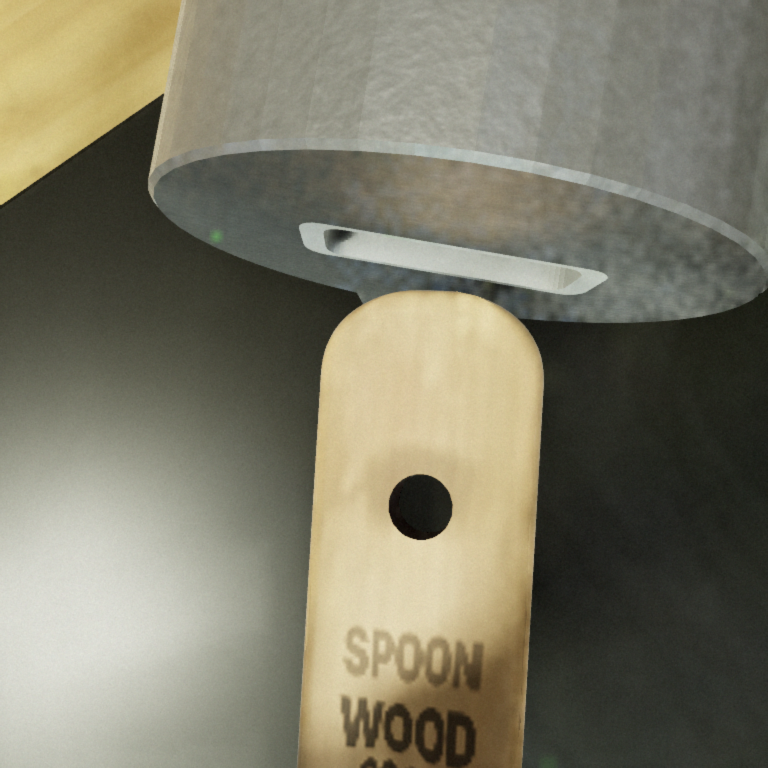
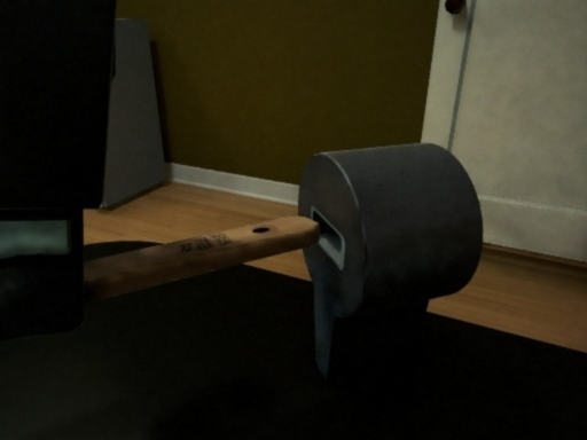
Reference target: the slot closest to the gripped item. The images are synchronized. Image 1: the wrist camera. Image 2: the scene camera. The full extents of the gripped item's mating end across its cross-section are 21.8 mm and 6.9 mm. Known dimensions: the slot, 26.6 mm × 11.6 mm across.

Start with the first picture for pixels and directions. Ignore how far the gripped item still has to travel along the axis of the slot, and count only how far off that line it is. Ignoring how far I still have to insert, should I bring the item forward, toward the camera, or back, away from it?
I should bring it back.
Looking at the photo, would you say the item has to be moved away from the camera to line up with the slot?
Yes
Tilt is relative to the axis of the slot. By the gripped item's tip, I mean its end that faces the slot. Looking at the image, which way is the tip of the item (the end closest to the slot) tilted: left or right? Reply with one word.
left
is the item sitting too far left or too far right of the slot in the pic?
too far left
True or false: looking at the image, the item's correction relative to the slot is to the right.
True
